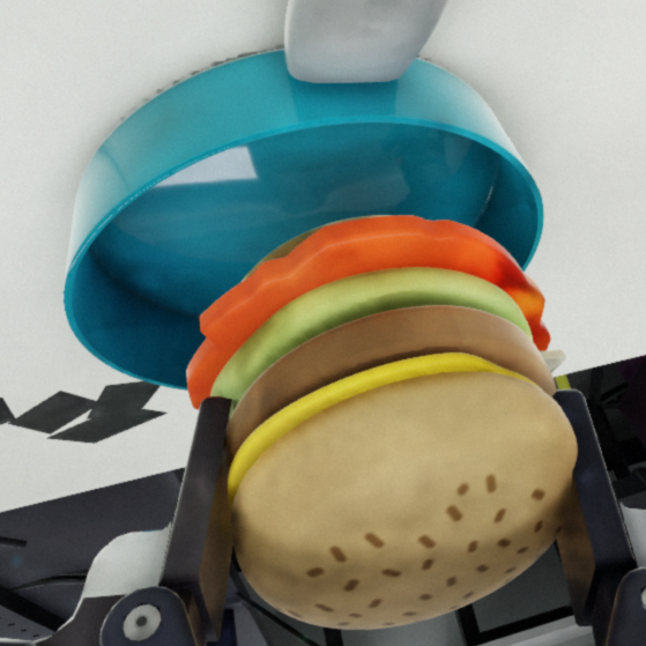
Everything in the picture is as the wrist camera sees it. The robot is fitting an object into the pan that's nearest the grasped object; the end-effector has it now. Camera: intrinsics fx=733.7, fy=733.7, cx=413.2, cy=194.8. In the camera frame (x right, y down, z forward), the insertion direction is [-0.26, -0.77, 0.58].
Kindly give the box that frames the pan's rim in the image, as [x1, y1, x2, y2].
[72, 123, 534, 389]
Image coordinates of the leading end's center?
(354, 306)
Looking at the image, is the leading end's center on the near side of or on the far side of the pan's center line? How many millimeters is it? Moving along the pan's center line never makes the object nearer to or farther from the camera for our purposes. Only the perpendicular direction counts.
Near side, 1.4 mm
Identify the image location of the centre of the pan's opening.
(322, 284)
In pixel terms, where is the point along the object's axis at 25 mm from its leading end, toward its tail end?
(379, 393)
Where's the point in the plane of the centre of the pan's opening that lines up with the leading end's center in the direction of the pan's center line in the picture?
(346, 275)
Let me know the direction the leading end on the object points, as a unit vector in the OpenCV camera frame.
[-0.26, -0.63, 0.73]
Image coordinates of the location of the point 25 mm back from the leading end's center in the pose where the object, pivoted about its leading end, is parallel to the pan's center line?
(379, 405)
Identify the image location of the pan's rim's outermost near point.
(281, 133)
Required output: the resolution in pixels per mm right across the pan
4.2
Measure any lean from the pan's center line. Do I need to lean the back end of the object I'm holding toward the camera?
No.
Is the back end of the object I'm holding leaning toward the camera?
Yes.
